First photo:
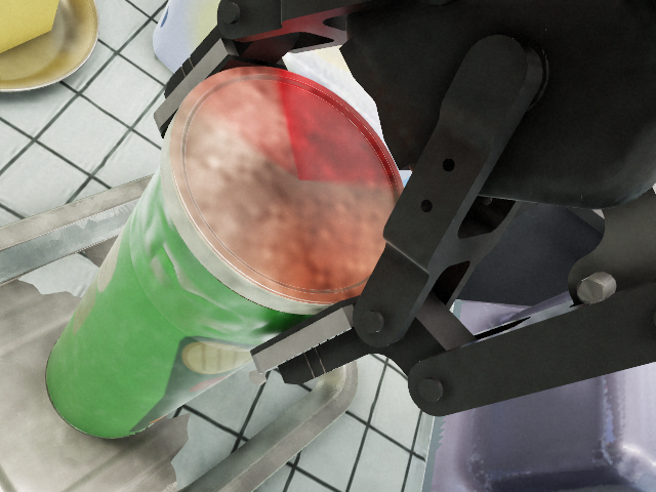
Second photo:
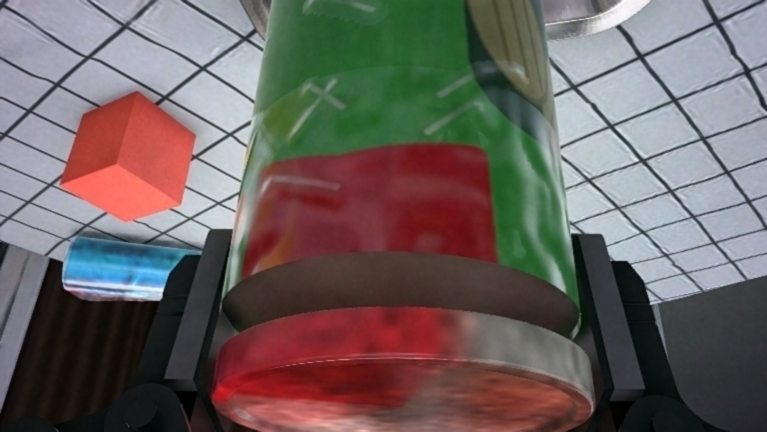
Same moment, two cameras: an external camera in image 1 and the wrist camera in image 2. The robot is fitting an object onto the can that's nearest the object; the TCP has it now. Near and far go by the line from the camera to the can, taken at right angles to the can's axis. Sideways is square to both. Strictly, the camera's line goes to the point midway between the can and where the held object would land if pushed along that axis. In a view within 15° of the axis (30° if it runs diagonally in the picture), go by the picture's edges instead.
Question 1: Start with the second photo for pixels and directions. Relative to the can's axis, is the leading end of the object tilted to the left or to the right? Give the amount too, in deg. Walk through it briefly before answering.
Leading end at [402, 374]
10 mm back along its center line: [401, 429]
If it were straight, that would be at [400, 428]
The difference has a component of 0.4 px to the right
At about 5.53 px/mm, that's 0.4 / 5.53 = 0.1 mm
Its back end leans asin(0.1 / 10) = 1° that way, so its leading end points to the left
Answer: 1° left
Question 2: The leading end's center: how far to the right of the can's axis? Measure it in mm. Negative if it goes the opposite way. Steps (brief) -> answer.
Leading end at [402, 374], can at [398, 323]
Gap along the axis ≈ 8.8 mm
Pushed straight on, it lands at [402, 329]
Its miss has a component of 4.2 px to the right
Scale that way ≈ 5.18 px/mm
Offset = 4.2 / 5.18 = 0.8 mm
Answer: +0.8
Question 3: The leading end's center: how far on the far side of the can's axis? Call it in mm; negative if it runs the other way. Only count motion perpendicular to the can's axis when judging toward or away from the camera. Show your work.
The second photo: leading end at [402, 374], can at [398, 323]
The first photo: leading end at [288, 190], can at [282, 201]
Let g be the gap along the axis, d the offset away from the second photo's camera, and s the offset to the right in the second photo
s ≈ 0.8 mm
In the second photo it looks 9.4 mm out along the axis: 0.94 g + 0.35 d = 9.4
In the first photo it looks 3.0 mm out along the axis: 0.64 g - 0.68 d - 0.36 s = 3.0
Solving: g = 8.7 mm, d = 3.4 mm
Answer: +3.4
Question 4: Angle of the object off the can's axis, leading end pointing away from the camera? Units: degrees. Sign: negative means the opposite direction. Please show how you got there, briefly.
Leading end at [402, 374]
10 mm back along its center line: [401, 429]
If it were straight, that would be at [400, 428]
The difference has a component of 0.0 px further from the camera
At about 1.19 px/mm, that's 0.0 / 1.19 = 0.0 mm
Its back end leans asin(0.0 / 10) = 0° that way
Answer: 0
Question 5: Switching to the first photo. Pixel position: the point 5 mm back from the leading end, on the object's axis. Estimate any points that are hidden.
[297, 181]
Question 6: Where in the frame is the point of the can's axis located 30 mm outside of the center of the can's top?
[339, 144]
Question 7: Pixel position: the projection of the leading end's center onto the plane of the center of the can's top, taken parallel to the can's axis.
[273, 205]
